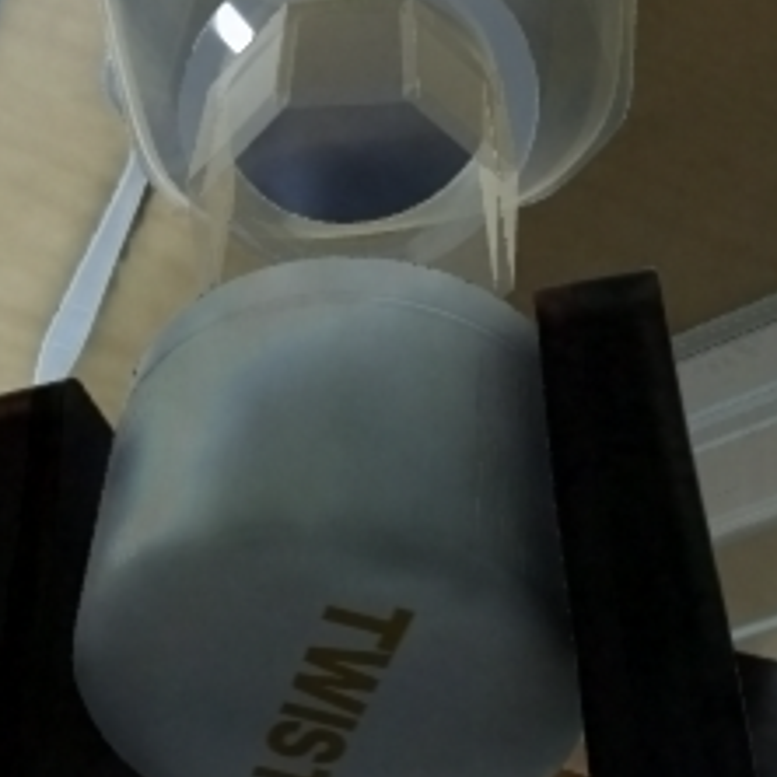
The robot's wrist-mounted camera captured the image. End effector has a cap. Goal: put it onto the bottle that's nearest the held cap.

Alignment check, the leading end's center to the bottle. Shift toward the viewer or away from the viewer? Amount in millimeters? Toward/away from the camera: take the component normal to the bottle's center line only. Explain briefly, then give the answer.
Leading end at (349, 449), bottle at (352, 238)
Gap along the axis ≈ 18.7 mm
Pushed straight on, it lands at (352, 302)
Its miss has a component of 63.2 px away from the viewer
Scale that way ≈ 10.97 px/mm
Offset = 63.2 / 10.97 = 5.8 mm
So: 5.8 mm toward

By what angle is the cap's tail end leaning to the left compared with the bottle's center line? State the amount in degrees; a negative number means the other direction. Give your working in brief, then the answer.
Leading end at (349, 449)
20 mm back along its center line: (323, 684)
If it were straight, that would be at (343, 673)
The difference has a component of 19.8 px to the left
At about 17.69 px/mm, that's 19.8 / 17.69 = 1.1 mm
Its tail end leans asin(1.1 / 20) = 3° that way, so its leading end points to the right
So: 3

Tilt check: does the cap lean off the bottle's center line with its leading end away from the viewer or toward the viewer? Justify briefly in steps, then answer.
If it were straight, the cap would be seen about 39° from end-on
It's seen about 42° from end-on
Its tail end leans 42 - 39 = 3° away from the viewer, so its leading end points toward the viewer
So: Toward
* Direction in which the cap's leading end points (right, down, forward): [0.13, -0.64, 0.75]
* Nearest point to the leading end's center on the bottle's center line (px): (348, 381)
